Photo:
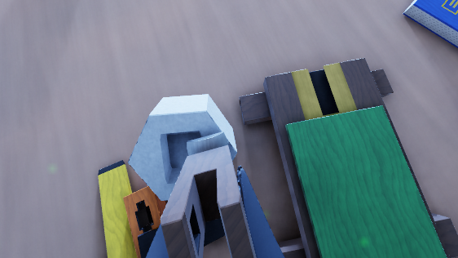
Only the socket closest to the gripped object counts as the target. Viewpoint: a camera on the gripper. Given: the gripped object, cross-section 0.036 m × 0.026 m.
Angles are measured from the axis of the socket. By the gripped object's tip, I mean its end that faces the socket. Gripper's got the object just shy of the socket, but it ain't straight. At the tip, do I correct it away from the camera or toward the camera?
Toward
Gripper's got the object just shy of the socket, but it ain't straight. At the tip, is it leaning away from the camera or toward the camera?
Away
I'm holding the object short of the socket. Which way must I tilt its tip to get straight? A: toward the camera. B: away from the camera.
A
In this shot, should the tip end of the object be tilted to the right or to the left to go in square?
It should be tilted to the left.
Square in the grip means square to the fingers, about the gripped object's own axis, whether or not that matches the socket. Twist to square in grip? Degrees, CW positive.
+13°
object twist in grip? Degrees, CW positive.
-13°
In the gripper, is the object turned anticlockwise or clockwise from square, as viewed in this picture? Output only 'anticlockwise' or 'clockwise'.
anticlockwise
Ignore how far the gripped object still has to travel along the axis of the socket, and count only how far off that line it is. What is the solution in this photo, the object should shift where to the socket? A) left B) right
A
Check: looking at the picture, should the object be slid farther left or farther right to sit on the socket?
Farther left
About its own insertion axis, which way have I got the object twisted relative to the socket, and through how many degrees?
Counterclockwise, through 10 degrees.
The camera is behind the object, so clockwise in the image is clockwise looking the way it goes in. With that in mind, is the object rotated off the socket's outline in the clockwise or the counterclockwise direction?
It's rotated off in the counterclockwise direction.
